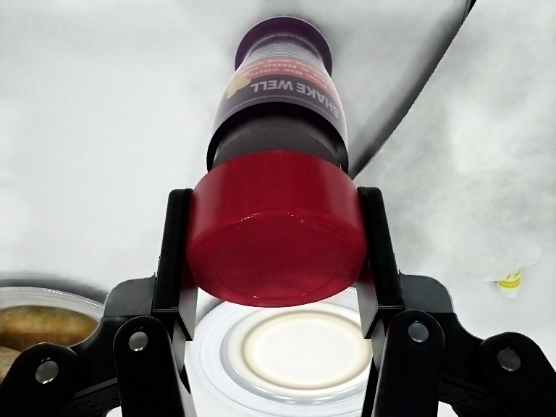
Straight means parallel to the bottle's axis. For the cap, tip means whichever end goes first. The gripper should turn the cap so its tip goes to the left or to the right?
So the tip goes to the right.
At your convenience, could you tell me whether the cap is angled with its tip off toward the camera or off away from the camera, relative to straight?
Toward
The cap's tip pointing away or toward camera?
toward
